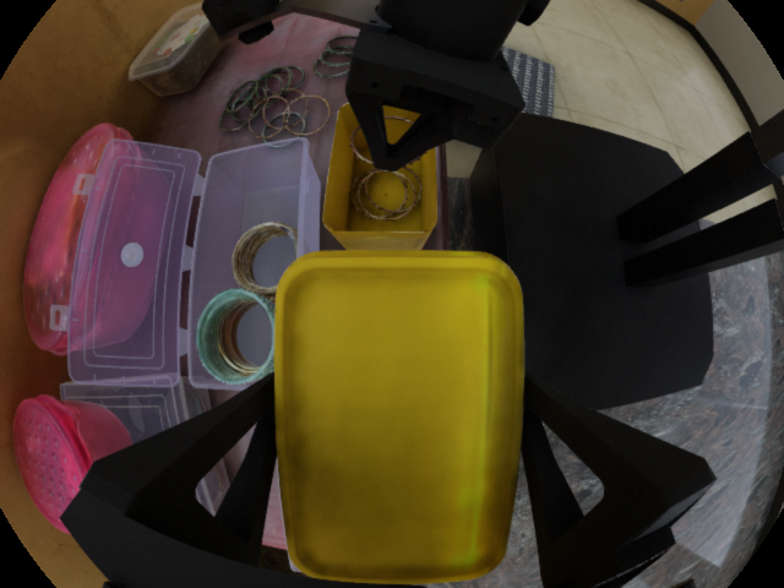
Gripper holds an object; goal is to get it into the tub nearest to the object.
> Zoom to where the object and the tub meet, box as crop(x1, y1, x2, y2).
crop(280, 60, 510, 290)
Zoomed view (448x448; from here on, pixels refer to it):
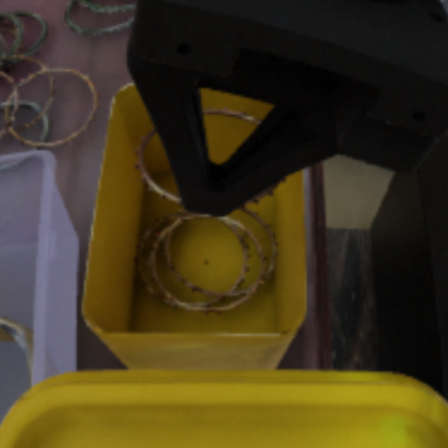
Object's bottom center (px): [212, 157]
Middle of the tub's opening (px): [199, 191]
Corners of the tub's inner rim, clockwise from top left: [117, 84], [296, 85], [303, 338], [83, 333]
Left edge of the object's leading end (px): [134, 159]
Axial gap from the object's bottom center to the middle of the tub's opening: 20.6 mm
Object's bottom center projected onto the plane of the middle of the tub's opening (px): [214, 187]
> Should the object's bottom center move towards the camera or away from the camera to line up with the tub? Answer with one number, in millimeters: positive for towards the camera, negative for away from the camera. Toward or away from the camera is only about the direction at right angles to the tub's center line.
+1.8
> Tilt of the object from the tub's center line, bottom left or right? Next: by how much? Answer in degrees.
Left, 3 degrees
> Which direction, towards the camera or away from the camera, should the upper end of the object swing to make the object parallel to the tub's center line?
Towards
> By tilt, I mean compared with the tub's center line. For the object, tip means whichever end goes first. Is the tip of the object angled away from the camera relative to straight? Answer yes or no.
no
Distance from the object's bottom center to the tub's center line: 6.1 mm
